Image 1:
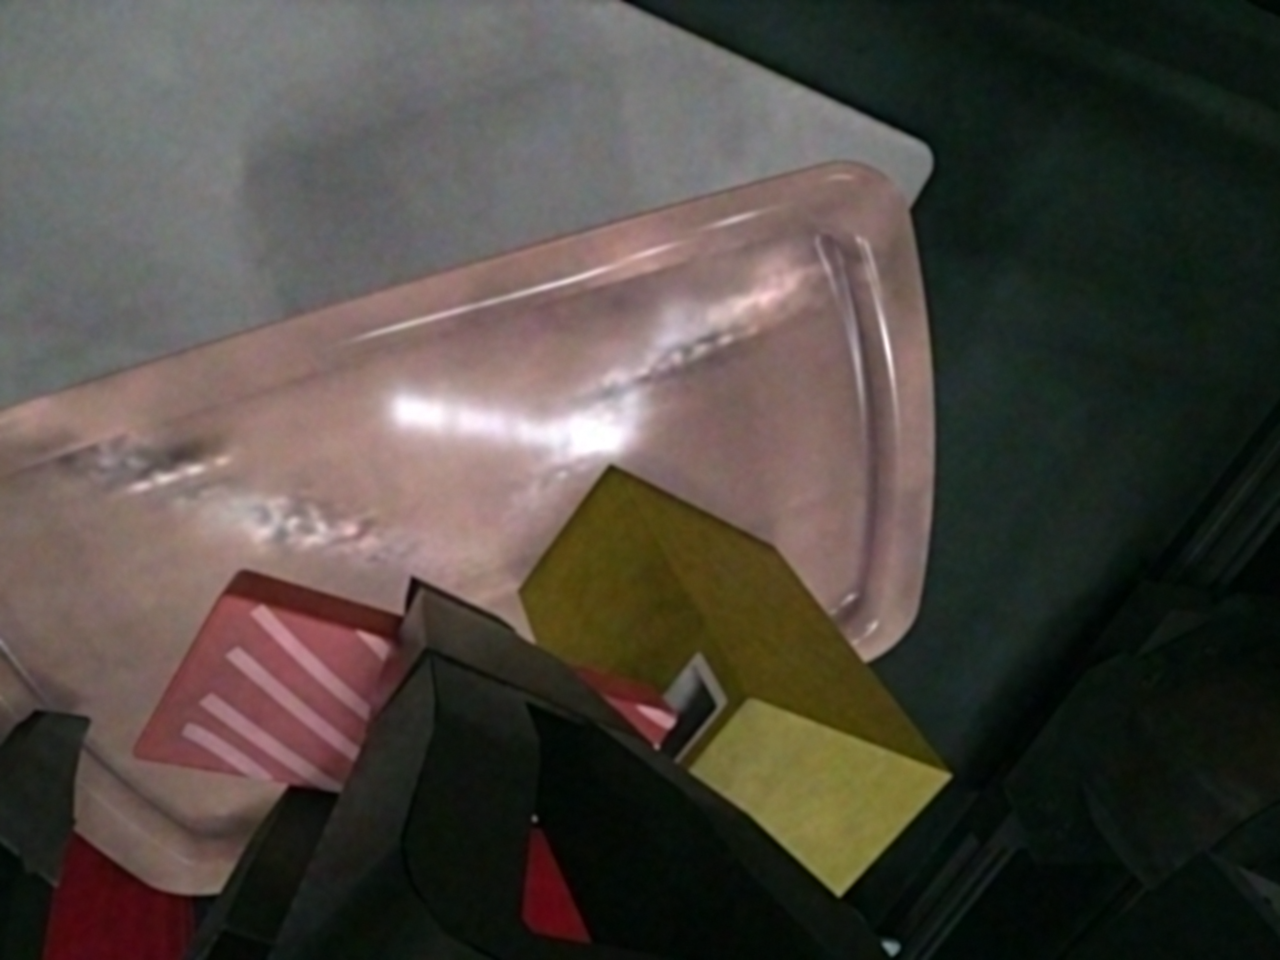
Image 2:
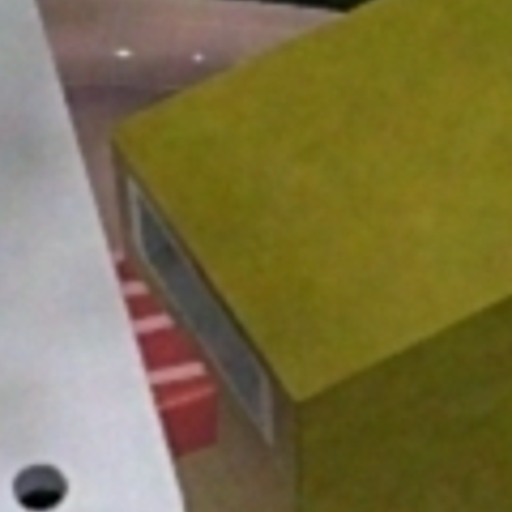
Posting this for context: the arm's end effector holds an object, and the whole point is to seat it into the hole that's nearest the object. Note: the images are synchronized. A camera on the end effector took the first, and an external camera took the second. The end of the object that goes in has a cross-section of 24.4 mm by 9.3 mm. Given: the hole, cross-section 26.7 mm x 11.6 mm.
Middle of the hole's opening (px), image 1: (661, 738)
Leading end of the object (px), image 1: (630, 757)
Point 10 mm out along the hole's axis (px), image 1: (618, 724)
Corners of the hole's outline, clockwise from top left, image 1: (694, 662), (718, 706), (628, 816), (610, 768)
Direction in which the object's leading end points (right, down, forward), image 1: [0.69, 0.33, 0.64]
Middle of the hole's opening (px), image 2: (199, 309)
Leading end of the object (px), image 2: (167, 341)
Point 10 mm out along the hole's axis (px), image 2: (117, 350)
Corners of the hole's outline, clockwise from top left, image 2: (136, 190), (260, 370), (262, 429), (143, 253)
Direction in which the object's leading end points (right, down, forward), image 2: [0.90, -0.35, 0.24]
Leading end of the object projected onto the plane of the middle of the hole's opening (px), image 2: (214, 318)
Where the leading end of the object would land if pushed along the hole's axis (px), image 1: (655, 765)
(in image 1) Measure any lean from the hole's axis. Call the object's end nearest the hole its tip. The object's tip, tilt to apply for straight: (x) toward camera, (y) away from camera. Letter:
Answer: x
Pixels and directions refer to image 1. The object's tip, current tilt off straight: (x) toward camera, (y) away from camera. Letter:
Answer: y
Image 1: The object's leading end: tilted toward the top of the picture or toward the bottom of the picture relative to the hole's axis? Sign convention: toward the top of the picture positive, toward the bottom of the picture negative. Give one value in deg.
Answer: +3
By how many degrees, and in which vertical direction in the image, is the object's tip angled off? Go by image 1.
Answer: 3° up
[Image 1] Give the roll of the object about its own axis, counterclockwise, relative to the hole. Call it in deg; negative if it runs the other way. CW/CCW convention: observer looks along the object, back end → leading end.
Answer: +9
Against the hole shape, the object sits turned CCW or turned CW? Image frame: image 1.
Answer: CCW
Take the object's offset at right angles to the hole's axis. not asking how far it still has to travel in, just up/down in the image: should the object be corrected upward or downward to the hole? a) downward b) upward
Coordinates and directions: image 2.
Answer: b
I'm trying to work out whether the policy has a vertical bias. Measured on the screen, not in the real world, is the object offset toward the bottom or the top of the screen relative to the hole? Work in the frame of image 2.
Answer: Bottom
